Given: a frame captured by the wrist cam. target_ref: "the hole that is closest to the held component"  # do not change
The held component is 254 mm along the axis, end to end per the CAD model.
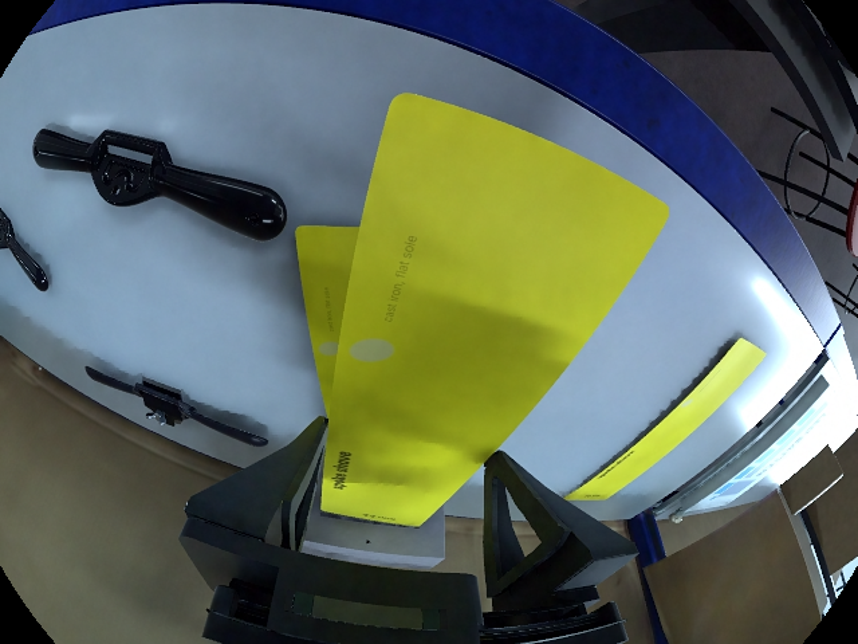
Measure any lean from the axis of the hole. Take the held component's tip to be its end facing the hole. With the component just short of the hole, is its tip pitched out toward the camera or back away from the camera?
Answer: Back away from the camera

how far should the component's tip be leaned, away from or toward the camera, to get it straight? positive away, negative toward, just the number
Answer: -2°

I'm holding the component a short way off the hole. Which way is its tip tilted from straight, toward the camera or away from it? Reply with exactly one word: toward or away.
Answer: away

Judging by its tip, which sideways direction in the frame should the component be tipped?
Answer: Right

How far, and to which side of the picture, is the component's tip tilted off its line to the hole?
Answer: 3° to the left

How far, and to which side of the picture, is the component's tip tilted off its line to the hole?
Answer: 3° to the left
